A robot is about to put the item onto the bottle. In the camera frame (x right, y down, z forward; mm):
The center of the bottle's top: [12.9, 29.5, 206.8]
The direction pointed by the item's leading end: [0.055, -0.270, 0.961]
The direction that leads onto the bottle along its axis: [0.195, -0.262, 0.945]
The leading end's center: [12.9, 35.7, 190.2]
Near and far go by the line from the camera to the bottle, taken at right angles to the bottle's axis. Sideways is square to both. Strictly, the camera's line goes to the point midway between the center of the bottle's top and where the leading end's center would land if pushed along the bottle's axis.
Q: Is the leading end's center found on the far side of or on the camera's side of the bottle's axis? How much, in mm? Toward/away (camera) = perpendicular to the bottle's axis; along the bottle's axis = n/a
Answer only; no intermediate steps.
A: far side, 0.6 mm
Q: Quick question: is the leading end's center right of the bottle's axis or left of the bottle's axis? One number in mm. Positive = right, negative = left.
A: +3.7
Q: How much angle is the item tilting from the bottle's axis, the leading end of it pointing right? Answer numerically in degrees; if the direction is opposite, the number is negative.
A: -8
